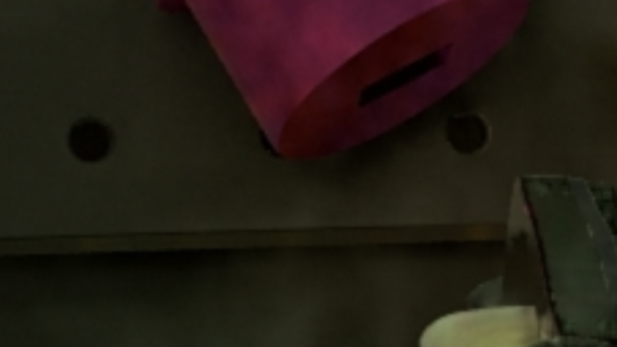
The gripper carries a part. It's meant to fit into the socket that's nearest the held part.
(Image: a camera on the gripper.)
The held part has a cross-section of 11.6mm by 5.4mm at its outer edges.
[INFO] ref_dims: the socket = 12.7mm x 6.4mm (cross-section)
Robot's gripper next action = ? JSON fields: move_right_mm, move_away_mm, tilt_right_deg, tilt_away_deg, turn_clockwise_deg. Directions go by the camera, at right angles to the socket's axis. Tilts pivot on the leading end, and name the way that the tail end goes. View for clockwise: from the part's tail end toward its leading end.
{"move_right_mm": 4.7, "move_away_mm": 2.3, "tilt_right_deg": 0, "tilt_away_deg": 14, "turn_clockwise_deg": -8}
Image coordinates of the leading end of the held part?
x=492, y=288
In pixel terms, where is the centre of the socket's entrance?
x=404, y=75
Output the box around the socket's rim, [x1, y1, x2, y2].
[356, 41, 453, 109]
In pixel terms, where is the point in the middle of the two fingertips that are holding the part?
x=550, y=256
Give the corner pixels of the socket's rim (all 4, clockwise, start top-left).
x=361, y=88, x=453, y=41, x=445, y=63, x=356, y=109
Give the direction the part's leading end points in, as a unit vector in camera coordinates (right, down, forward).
[-0.44, -0.70, 0.57]
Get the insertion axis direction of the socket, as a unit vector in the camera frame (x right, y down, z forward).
[-0.50, -0.79, 0.35]
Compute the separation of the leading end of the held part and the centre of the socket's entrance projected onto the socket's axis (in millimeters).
27.2 mm
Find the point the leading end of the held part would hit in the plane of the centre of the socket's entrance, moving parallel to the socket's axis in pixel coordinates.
x=368, y=92
